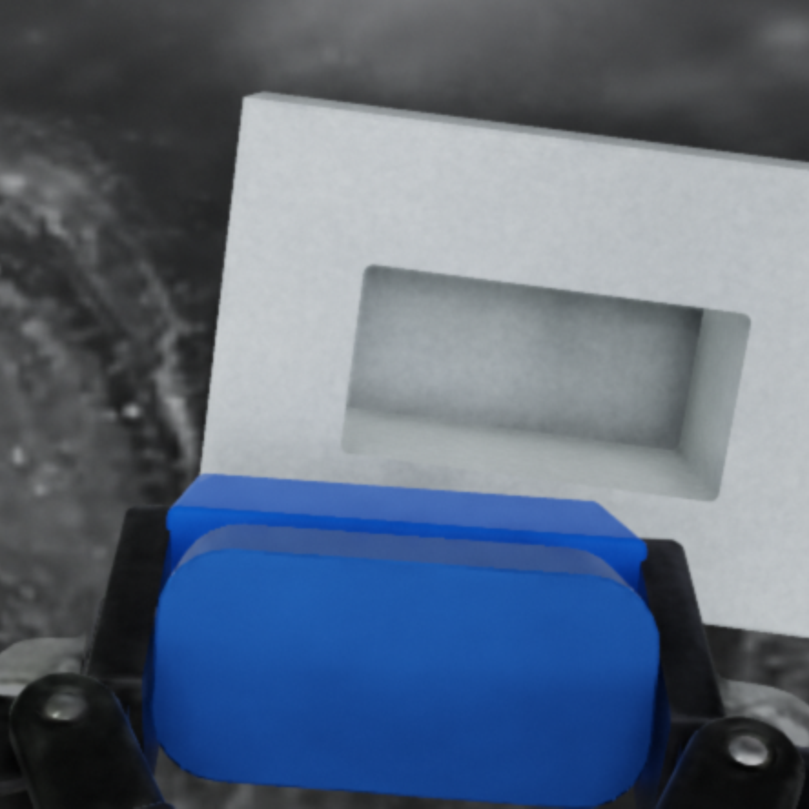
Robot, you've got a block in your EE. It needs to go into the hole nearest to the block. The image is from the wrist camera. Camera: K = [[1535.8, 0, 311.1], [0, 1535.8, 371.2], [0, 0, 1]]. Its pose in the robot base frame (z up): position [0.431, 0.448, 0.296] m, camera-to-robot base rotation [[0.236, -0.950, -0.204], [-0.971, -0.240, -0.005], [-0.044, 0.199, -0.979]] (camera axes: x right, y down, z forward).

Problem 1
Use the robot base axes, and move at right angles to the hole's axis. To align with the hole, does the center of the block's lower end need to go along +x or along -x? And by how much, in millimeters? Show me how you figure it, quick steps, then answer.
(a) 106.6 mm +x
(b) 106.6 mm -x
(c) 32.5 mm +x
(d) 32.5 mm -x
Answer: Move right ≈ 30.5 mm, along [0.44, -0.90, 0.00]
Move farther from the camera ≈ -21.2 mm, along [-0.90, -0.44, 0.00]
x: 30.5 × 0.44 + -21.2 × -0.9 = 32.5 mm
Answer: c

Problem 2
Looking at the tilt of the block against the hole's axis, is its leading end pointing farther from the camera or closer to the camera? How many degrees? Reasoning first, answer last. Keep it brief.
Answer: If it were straight, the block would be seen about 19° from end-on
It's seen about 11° from end-on
Its rear end leans 19 - 11 = 8° closer to the camera, so its leading end points farther from the camera
Answer: farther, 8 deg

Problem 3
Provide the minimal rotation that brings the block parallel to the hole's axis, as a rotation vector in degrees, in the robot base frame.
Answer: [1, -9, 0]

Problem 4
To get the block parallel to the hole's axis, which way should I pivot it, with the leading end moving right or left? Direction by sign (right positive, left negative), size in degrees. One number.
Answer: 3

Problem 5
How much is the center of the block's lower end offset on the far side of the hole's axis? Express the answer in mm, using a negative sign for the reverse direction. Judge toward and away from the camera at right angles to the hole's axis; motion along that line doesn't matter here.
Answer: 21.2

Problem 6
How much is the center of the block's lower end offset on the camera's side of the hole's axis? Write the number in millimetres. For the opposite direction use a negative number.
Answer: -21.2

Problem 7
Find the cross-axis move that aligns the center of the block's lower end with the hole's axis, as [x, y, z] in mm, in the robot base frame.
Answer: [32.5, -18.0, 0.0]

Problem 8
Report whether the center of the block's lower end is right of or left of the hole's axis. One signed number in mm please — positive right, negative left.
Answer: -30.5

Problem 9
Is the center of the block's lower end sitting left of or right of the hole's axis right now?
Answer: left
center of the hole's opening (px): [542, 384]
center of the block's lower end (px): [391, 586]
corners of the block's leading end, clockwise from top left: [196, 472], [602, 501], [586, 700], [183, 670]
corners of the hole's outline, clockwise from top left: [364, 263], [752, 314], [717, 503], [339, 452]
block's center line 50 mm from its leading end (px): [401, 663]
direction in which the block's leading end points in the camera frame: [0.03, -0.05, 1.00]
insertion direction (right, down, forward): [0.04, -0.20, 0.98]
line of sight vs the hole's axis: 13 deg
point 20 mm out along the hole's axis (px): [556, 411]
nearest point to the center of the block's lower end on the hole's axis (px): [559, 417]
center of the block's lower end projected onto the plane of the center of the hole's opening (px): [390, 539]
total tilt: 9 deg
